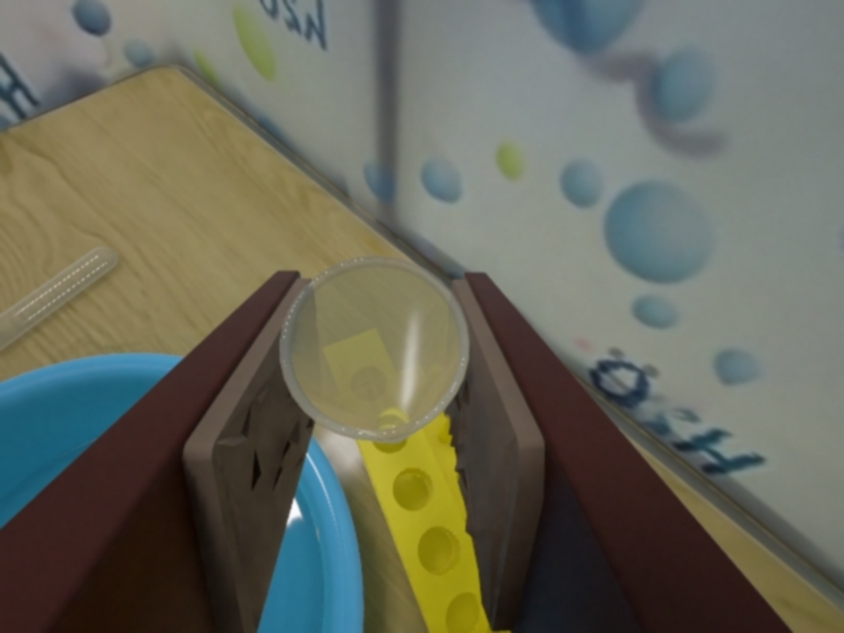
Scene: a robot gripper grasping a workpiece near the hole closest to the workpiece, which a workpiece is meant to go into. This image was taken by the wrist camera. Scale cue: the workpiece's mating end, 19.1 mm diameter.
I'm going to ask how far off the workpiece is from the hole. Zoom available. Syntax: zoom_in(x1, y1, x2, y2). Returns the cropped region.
zoom_in(320, 360, 460, 500)
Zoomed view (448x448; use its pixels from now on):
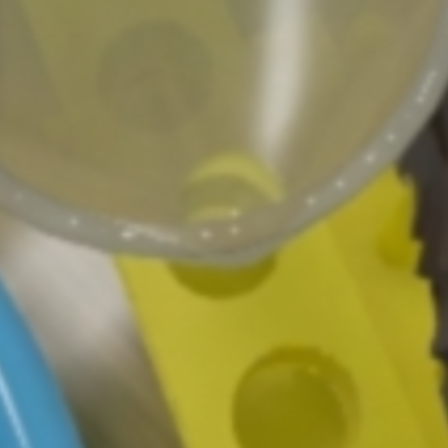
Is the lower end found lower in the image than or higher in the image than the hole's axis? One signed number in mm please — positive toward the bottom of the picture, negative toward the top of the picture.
-4
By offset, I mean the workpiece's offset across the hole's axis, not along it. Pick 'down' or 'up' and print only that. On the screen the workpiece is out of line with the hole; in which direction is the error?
up
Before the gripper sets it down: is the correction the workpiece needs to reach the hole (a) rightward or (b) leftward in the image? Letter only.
b
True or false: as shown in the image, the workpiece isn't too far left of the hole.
True
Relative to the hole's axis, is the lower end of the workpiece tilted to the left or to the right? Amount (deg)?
1.4° right
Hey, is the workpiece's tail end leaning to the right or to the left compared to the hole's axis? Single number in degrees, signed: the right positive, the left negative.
-1.4
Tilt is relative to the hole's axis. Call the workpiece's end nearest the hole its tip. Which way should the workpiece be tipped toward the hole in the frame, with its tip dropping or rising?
dropping
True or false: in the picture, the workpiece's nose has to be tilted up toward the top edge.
False
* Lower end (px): (234, 208)
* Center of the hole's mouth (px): (222, 235)
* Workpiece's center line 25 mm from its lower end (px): (232, 202)
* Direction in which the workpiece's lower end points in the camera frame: [-0.05, 0.29, 0.96]
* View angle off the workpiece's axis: 2.5°
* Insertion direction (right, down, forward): [-0.08, 0.46, 0.88]
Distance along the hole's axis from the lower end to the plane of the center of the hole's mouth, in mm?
Can't tell exactly from nearly end-on: probably 0 to 13 mm. A side view would settle it.
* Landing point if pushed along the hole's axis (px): (233, 215)
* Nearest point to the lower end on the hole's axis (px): (222, 229)
